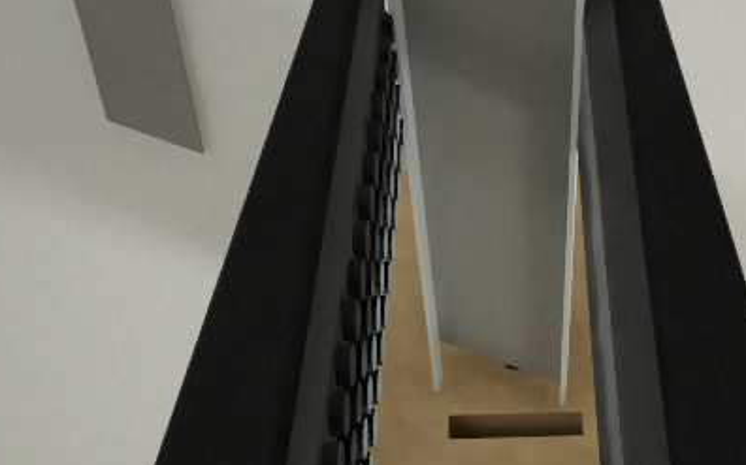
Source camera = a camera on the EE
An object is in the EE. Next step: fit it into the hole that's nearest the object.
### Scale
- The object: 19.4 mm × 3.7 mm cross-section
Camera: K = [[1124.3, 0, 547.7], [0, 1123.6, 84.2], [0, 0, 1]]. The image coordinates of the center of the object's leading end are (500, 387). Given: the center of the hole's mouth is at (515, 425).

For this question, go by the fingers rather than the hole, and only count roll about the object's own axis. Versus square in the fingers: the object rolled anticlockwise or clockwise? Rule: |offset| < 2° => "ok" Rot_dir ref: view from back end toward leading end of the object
Clockwise

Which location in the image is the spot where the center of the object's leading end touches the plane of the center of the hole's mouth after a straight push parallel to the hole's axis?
(501, 409)

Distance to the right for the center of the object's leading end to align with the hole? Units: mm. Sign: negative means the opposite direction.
2

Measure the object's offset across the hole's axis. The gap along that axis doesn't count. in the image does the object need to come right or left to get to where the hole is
right

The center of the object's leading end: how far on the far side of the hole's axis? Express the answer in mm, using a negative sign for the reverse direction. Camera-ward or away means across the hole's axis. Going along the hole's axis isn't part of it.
3

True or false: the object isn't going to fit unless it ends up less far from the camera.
True

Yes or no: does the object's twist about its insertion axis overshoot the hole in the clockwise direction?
Yes

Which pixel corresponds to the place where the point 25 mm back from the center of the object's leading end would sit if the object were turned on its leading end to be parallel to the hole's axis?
(495, 260)

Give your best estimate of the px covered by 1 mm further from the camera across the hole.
5.3

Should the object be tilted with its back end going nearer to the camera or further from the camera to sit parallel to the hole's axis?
Further

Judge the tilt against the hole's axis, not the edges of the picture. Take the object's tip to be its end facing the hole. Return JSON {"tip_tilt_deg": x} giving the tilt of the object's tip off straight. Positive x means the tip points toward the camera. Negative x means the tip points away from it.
{"tip_tilt_deg": -14}

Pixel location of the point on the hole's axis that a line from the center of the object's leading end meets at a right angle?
(515, 402)

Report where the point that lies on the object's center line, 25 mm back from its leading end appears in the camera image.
(497, 294)

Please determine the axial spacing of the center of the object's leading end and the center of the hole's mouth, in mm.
5 mm

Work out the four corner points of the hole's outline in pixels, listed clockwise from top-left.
(448, 415), (582, 411), (584, 435), (447, 439)

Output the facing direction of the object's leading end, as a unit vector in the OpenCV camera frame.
[-0.01, 0.69, 0.72]

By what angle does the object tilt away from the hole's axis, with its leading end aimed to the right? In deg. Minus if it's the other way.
0
